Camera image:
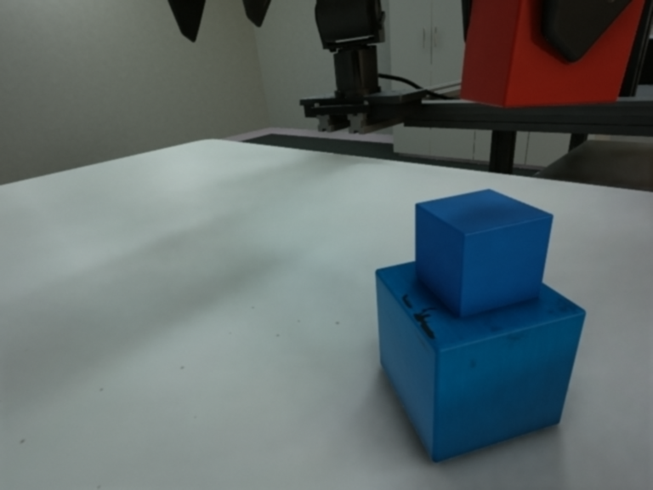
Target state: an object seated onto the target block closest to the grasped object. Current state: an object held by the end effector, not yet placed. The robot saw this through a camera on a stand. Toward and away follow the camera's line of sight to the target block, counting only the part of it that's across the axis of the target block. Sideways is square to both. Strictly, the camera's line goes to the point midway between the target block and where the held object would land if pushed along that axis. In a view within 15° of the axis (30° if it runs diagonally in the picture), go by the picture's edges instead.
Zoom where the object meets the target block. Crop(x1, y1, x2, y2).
crop(253, 0, 653, 400)
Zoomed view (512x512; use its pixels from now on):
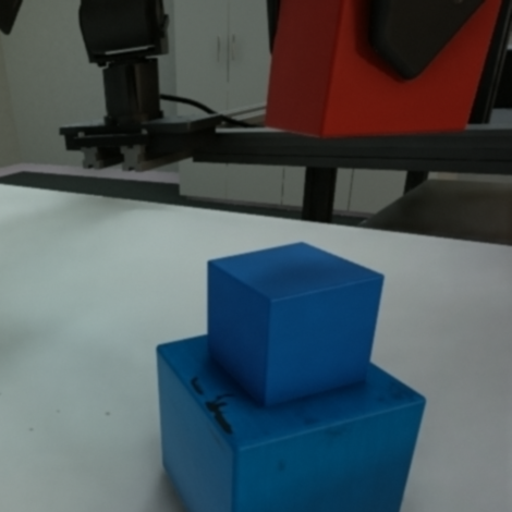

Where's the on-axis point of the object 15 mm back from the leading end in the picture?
(367, 51)

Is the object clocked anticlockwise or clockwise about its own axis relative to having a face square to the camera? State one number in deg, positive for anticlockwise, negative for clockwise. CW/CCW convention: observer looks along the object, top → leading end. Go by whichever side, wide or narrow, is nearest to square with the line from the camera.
31

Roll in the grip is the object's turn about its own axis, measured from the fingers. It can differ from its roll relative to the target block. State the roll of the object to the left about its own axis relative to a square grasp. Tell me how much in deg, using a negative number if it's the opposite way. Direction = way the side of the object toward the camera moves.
10

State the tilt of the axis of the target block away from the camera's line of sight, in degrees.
69°

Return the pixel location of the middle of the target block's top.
(288, 266)

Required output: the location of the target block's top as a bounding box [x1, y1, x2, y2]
[205, 239, 387, 300]

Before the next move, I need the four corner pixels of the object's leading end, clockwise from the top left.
(262, 127), (378, 122), (466, 131), (320, 138)

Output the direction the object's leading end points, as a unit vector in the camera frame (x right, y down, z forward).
[0.04, 0.90, 0.43]

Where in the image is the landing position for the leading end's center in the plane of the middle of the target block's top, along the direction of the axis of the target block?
(337, 259)

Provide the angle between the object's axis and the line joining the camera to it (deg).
85°

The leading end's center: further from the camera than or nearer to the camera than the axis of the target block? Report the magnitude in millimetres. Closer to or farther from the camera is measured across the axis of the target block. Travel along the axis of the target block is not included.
further, 6.1 mm

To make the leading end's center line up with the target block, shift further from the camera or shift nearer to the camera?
nearer

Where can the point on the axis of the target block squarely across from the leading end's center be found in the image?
(298, 136)

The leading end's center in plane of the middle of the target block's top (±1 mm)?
no

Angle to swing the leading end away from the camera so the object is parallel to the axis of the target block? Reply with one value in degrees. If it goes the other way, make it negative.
2

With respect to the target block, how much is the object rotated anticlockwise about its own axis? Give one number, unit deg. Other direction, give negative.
-11

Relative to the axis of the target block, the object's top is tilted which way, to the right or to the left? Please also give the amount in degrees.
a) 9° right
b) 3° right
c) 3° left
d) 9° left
b

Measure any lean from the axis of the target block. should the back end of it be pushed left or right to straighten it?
left

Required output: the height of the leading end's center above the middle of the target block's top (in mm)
30.2 mm

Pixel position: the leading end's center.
(352, 129)
